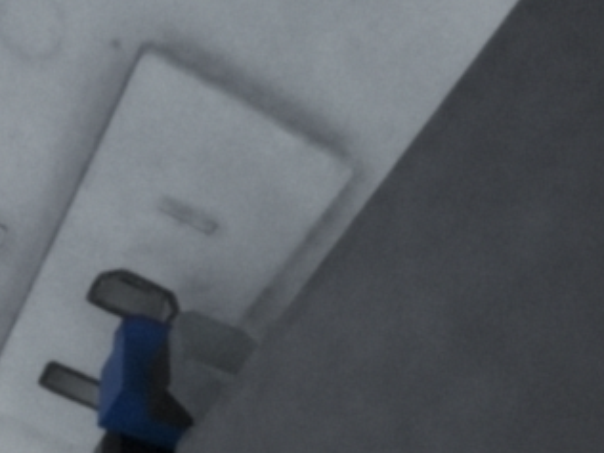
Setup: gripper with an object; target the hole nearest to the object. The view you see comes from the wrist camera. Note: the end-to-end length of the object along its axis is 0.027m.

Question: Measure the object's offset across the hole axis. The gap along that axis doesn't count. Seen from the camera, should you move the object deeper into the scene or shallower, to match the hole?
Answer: Deeper
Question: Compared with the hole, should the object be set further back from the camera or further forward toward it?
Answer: Further back
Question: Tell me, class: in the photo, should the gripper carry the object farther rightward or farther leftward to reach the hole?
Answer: It should carry it farther leftward.
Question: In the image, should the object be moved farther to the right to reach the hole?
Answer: No
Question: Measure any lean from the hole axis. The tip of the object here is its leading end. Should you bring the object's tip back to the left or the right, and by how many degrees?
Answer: The right, 7°
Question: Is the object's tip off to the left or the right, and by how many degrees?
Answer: The left, 7°
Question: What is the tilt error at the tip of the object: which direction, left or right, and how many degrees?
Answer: Left, 7°
